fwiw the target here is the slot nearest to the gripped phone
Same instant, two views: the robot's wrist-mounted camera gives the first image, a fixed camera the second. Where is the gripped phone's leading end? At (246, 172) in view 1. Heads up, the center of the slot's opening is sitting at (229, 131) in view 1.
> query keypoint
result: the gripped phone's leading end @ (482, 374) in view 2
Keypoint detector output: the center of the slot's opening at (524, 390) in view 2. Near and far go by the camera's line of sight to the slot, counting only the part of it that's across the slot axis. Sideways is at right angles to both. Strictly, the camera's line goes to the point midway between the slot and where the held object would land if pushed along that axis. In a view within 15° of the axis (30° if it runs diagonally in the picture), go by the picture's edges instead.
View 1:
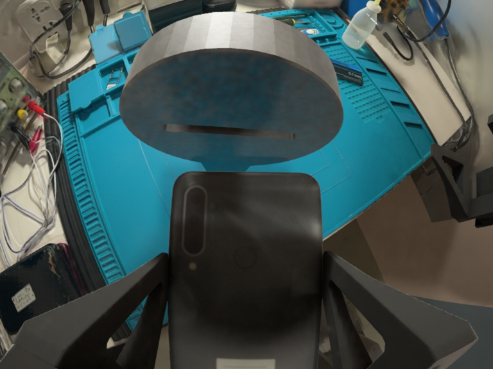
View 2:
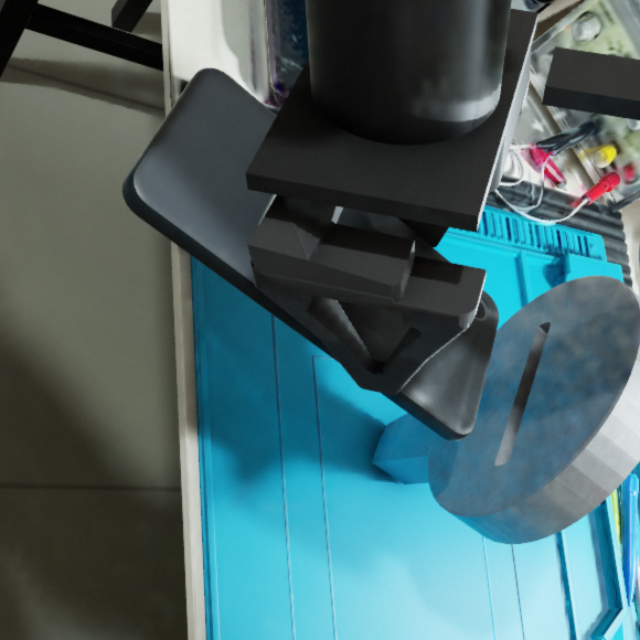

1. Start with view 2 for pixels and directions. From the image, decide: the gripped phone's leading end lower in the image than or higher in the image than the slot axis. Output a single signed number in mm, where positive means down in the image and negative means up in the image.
5.5
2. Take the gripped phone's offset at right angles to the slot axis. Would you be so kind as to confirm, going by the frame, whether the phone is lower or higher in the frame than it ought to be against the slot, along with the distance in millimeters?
Lower, 5.5 mm
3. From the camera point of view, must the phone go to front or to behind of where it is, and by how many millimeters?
To behind, 8.9 mm
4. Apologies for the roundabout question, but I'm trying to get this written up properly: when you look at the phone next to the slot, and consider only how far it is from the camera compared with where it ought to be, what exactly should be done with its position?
Move it farther from the camera
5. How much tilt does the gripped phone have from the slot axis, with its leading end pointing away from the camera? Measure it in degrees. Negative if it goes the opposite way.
1
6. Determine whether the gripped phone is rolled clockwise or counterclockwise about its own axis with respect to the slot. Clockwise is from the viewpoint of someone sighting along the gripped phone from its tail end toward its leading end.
Counterclockwise
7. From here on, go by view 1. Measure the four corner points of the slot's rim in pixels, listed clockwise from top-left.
(161, 124), (298, 133), (293, 140), (164, 131)
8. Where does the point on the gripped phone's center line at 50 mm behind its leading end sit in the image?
(245, 272)
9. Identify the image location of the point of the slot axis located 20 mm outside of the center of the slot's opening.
(227, 164)
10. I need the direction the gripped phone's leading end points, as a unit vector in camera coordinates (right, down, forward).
[0.02, -0.96, 0.26]
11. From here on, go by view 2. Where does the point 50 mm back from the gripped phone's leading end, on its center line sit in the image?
(393, 304)
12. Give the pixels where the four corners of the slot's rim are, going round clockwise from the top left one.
(537, 326), (552, 320), (508, 462), (493, 466)
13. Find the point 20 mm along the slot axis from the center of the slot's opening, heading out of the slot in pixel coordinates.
(491, 364)
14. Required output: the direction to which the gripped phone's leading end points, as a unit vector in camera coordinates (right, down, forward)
[0.73, 0.55, 0.41]
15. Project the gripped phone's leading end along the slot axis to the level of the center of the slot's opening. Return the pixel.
(524, 406)
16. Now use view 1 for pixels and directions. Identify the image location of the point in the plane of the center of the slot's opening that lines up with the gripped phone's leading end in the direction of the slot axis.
(248, 129)
